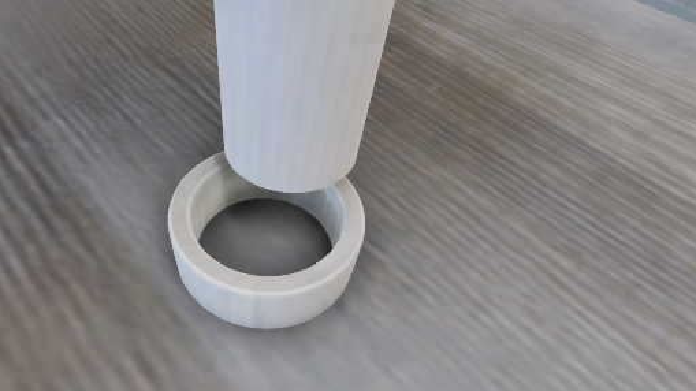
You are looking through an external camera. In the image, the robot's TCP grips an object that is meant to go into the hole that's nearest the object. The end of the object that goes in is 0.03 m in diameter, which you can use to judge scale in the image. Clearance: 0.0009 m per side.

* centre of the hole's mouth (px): (266, 209)
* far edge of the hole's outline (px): (271, 154)
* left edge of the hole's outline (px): (188, 203)
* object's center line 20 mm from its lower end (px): (297, 62)
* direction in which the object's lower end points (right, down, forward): [-0.02, 0.60, 0.80]
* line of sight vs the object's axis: 51 degrees
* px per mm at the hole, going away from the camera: 3.6
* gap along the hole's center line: 4.0 mm
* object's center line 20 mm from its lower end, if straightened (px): (298, 63)
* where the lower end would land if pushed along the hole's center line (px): (289, 158)
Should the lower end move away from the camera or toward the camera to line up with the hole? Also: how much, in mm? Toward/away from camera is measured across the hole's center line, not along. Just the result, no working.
15.9 mm toward
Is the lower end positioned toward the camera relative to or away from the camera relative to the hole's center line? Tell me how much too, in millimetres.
15.9 mm away
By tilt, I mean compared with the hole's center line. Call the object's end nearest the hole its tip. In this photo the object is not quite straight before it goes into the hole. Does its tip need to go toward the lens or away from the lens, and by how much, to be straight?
Away from the lens, 2°
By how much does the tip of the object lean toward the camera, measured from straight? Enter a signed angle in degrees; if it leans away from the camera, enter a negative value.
2°
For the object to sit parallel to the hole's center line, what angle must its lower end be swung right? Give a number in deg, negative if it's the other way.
0
